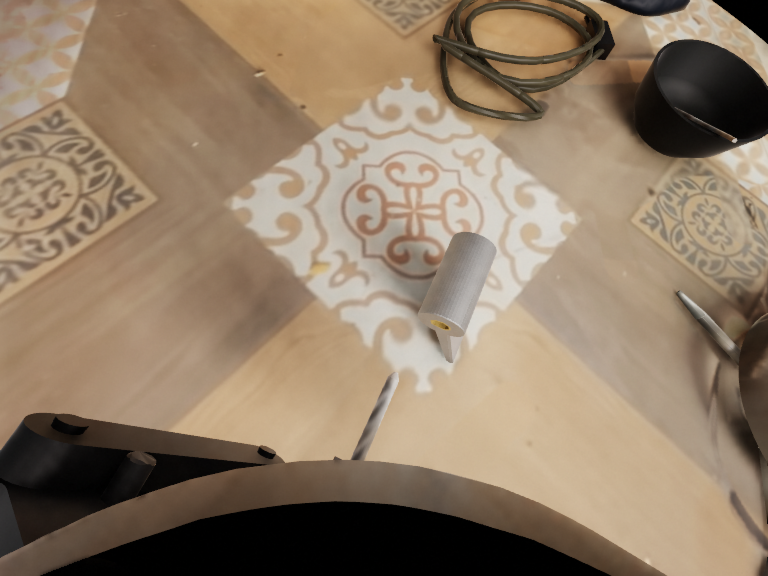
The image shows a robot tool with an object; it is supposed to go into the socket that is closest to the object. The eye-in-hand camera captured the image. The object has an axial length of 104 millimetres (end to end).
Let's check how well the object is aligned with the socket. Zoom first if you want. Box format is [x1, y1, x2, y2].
[300, 260, 480, 440]
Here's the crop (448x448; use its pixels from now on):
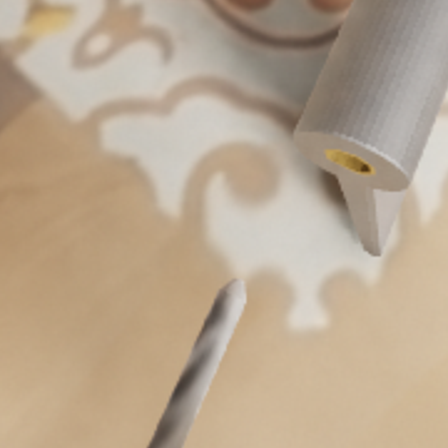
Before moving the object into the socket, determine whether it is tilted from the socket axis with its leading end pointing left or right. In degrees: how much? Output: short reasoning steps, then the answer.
Leading end at (239, 279)
20 mm back along its center line: (190, 389)
If it were straight, that would be at (190, 389)
The difference has a component of 0.0 px left
At about 5.97 px/mm, that's 0.0 / 5.97 = 0.0 mm
Its tail end leans asin(0.0 / 20) = 0° that way
So: 0 degrees
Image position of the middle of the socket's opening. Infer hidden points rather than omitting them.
(349, 162)
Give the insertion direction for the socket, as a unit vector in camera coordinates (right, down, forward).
[0.42, -0.84, 0.33]
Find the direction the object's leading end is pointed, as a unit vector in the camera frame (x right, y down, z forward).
[0.42, -0.86, 0.28]
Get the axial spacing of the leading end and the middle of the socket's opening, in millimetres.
28.8 mm
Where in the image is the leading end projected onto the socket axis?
(289, 305)
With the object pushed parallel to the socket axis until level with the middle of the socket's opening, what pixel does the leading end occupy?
(302, 137)
